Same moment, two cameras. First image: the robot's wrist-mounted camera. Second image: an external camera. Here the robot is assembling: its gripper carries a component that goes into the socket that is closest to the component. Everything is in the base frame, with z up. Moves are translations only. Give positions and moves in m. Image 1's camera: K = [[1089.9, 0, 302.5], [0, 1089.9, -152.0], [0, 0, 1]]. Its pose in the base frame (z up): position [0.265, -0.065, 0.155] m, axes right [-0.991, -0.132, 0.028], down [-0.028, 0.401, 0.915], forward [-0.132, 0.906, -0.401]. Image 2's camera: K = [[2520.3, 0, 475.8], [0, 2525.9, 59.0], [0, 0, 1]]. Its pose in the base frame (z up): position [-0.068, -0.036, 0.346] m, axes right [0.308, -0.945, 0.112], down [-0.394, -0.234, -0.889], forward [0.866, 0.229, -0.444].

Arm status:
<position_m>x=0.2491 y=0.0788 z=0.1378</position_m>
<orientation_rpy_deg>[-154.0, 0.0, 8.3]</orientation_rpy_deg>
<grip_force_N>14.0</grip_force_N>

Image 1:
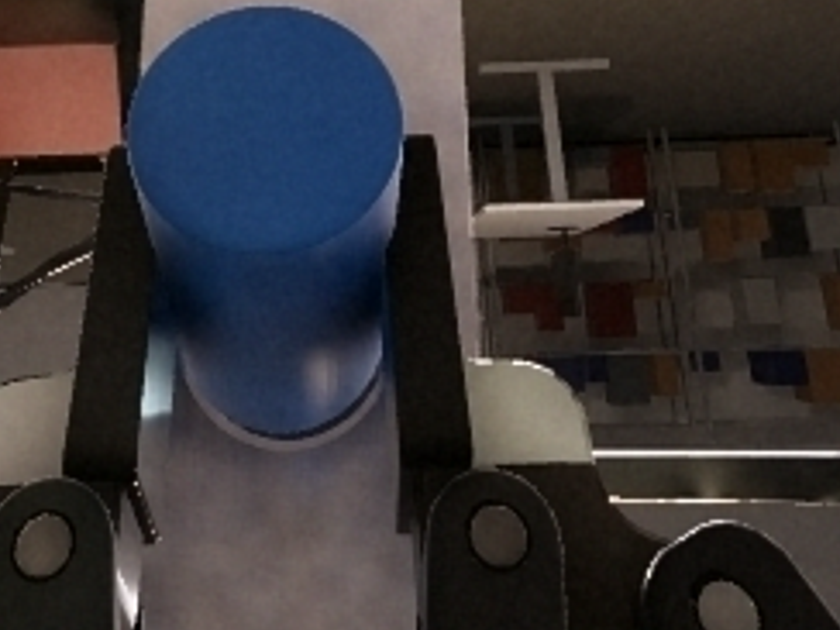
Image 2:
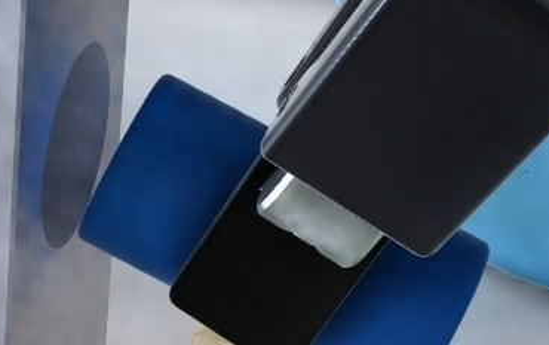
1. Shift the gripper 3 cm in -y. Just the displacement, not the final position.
x=0.0000 y=-0.0300 z=0.0000
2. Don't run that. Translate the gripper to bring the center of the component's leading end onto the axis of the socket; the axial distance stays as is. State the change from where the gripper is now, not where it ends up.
x=-0.0005 y=-0.0001 z=0.0002
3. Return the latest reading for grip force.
14.0 N
